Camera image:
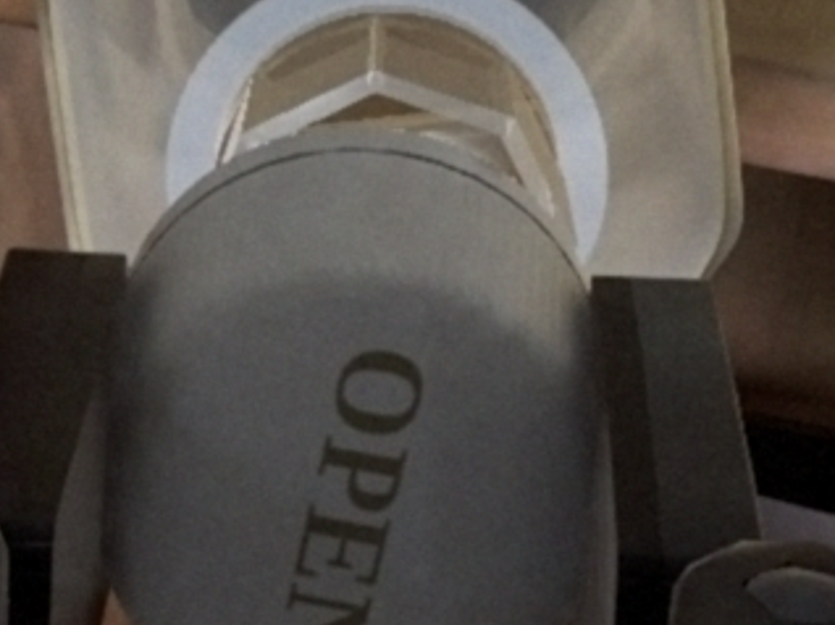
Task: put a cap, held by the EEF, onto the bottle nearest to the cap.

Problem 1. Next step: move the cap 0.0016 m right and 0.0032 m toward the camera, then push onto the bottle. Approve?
Not yet. Tilt the cap's tail end 6 deg toward the camera, pivoting on its leading end. Then make that move, and push it straight on.

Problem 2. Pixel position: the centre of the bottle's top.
(384, 260)

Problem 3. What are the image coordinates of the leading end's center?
(356, 352)

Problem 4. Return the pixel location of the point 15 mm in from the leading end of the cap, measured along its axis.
(350, 464)

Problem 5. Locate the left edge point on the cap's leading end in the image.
(111, 344)

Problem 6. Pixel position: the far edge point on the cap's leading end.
(348, 575)

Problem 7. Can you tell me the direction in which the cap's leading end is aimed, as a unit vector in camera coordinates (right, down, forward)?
[-0.01, -0.20, 0.98]

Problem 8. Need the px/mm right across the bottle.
14.9

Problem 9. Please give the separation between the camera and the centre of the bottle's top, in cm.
19.1 cm

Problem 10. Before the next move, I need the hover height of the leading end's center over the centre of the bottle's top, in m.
0.0090

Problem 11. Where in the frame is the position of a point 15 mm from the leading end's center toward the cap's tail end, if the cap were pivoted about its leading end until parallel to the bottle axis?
(351, 440)

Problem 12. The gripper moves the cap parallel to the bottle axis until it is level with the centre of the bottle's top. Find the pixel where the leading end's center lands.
(358, 305)

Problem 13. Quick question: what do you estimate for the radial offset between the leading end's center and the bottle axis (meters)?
0.0036
